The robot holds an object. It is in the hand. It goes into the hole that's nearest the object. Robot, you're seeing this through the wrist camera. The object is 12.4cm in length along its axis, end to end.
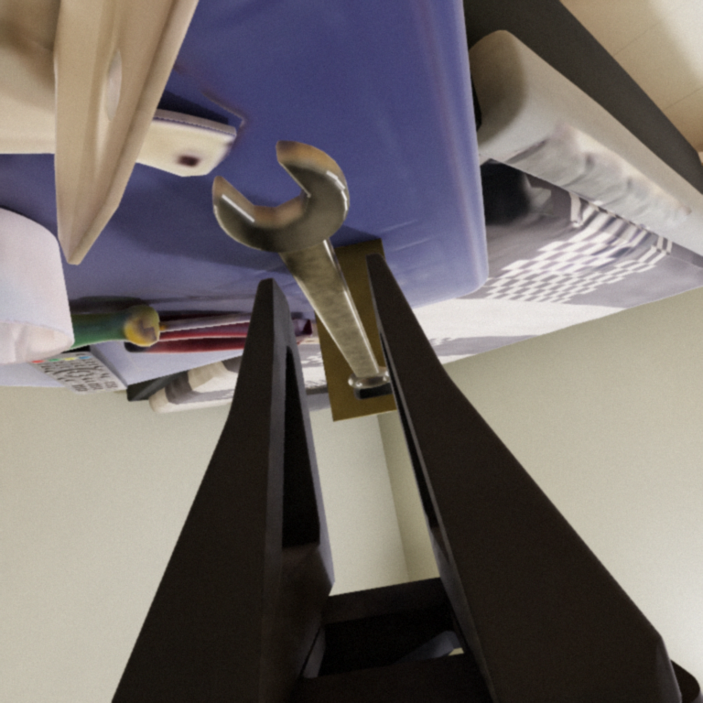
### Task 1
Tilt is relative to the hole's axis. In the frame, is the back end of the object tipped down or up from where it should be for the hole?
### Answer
up

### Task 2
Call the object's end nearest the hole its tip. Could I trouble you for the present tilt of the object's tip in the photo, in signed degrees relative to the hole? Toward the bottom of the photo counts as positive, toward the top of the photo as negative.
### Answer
+11.2°

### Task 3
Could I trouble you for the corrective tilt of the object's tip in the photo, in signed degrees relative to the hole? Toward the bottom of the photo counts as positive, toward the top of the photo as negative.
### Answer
-11.2°

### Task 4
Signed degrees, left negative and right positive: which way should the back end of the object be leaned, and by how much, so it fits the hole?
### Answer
+4.5°

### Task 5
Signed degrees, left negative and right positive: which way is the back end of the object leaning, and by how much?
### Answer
-4.5°
